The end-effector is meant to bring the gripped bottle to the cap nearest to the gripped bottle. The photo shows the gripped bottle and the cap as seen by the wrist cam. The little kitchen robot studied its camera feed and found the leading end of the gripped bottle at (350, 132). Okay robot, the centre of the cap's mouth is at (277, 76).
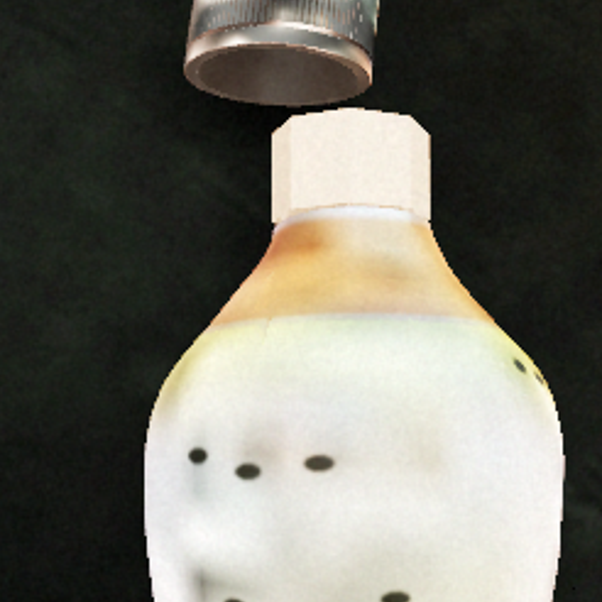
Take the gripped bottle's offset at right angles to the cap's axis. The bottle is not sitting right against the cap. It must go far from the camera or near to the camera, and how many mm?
Far from the camera, by 3.1 mm.
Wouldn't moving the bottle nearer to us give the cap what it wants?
No
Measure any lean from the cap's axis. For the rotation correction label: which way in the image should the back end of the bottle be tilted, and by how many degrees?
Left, 5°
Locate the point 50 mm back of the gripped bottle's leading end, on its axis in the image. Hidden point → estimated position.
(351, 427)
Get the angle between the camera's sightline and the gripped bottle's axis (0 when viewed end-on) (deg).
72°
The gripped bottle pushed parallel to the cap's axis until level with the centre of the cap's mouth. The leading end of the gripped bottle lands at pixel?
(355, 76)
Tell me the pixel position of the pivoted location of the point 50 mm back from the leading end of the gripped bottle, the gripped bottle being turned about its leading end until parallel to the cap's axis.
(325, 426)
